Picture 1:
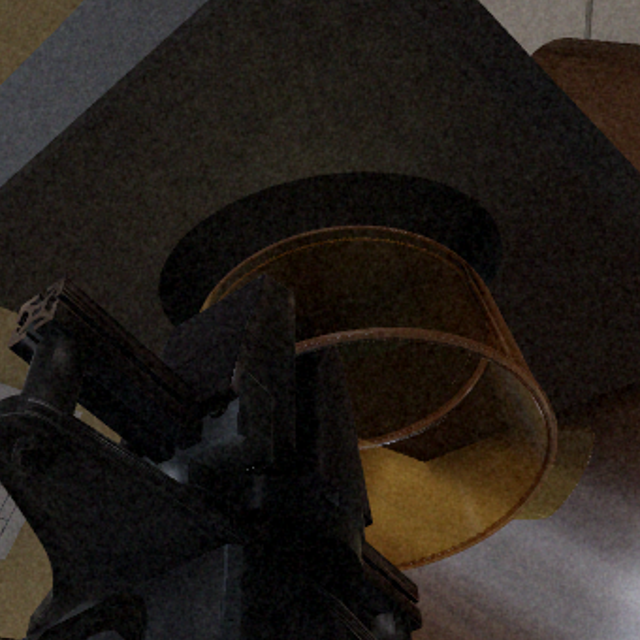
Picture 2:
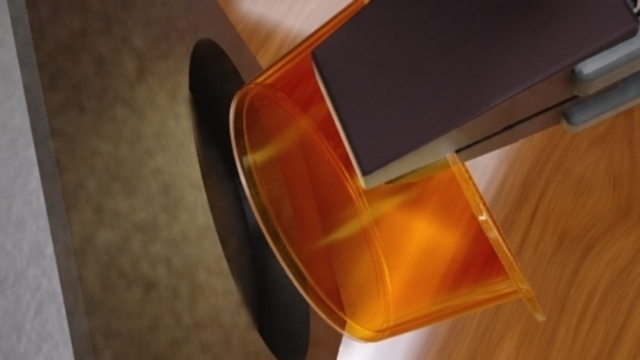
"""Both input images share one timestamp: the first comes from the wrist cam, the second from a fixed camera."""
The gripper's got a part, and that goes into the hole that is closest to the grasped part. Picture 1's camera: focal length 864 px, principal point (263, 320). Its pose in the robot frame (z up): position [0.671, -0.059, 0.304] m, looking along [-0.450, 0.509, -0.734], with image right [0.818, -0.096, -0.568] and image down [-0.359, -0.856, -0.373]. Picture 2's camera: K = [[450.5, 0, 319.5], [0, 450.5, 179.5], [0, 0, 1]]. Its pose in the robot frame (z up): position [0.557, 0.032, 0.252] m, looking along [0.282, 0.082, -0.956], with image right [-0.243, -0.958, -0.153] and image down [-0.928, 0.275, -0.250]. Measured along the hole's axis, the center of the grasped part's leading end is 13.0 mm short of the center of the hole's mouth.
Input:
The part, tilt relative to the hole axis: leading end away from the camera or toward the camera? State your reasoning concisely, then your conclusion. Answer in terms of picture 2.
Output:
If it were straight, the part would be seen about 84° from end-on
It's seen about 71° from end-on
Its back end leans 84 - 71 = 13° toward the camera, so its leading end points away from the camera
So: away
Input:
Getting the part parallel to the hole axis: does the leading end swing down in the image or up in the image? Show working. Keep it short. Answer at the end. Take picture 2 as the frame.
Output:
Leading end at (318, 207)
10 mm back along its center line: (348, 191)
If it were straight, that would be at (352, 197)
The difference has a component of 7.3 px up in the image
At about 3.58 px/mm, that's 7.3 / 3.58 = 2.0 mm
Its back end leans asin(2.0 / 10) = 12° that way, so its leading end points down in the image
So: up
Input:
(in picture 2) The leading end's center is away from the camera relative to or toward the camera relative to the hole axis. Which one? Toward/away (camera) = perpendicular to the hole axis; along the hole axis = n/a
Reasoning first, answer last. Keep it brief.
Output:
Picture 2: leading end at (318, 207), hole at (262, 199)
Picture 1: leading end at (342, 348), hole at (330, 284)
Let g be the gap along the axis, d the offset away from picture 2's camera, and s the offset downward in picture 2
s ≈ 6.4 mm
In picture 2 it looks 14.4 mm out along the axis: 0.98 g + 0.21 d - 0.01 s = 14.4
In picture 1 it looks 0.6 mm across the axis (right is positive): 0.65 d - 0.76 s = 0.6
Solving: g = 13.0 mm, d = 8.4 mm
So: away
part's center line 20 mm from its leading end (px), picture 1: (352, 405)
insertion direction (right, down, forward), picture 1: [-0.10, -0.86, 0.51]
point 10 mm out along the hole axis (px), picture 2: (298, 188)
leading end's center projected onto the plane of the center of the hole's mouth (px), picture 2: (274, 219)
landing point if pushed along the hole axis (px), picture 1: (335, 305)
